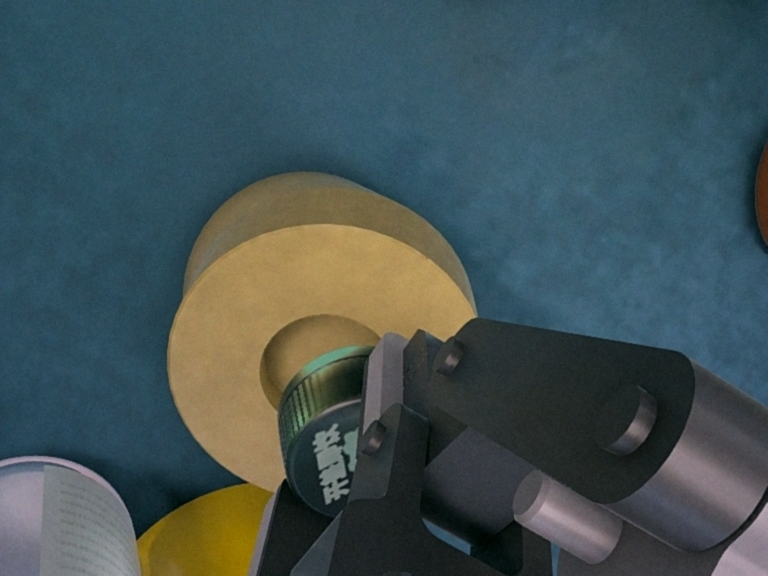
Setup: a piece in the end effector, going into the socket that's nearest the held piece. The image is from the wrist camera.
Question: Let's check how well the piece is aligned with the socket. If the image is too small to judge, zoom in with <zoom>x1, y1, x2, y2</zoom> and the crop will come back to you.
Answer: <zoom>130, 156, 550, 576</zoom>
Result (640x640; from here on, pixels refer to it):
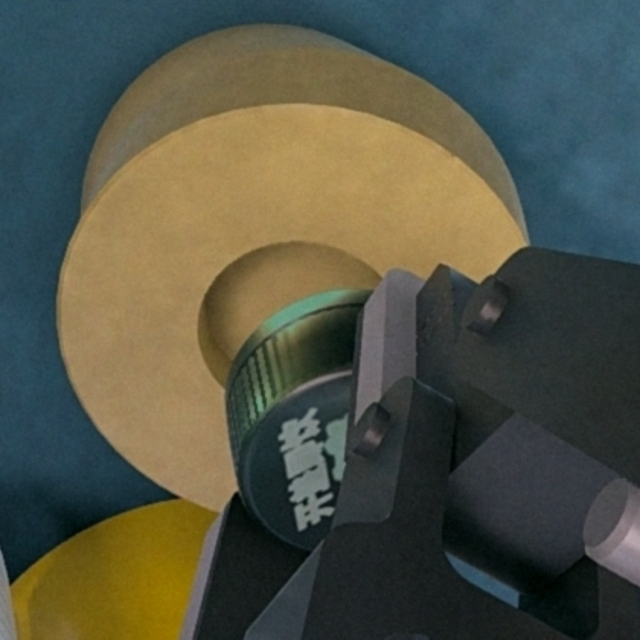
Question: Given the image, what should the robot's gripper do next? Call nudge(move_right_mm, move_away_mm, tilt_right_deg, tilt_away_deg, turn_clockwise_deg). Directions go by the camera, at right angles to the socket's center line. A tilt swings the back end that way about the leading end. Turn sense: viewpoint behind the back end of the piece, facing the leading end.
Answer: nudge(-6.4, 12.4, -12, -4, 0)
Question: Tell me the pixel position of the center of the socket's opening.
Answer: (300, 333)
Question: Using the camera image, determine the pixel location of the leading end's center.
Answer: (341, 386)
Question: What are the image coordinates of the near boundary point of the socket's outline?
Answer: (306, 241)
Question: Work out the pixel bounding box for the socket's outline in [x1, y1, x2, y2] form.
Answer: [197, 241, 402, 419]
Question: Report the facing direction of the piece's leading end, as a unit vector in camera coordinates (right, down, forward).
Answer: [-0.22, -0.48, 0.85]
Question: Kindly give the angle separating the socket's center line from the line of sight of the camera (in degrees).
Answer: 30
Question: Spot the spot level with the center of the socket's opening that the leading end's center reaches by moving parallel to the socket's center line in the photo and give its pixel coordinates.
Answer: (346, 266)
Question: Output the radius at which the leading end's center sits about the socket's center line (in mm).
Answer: 14.0
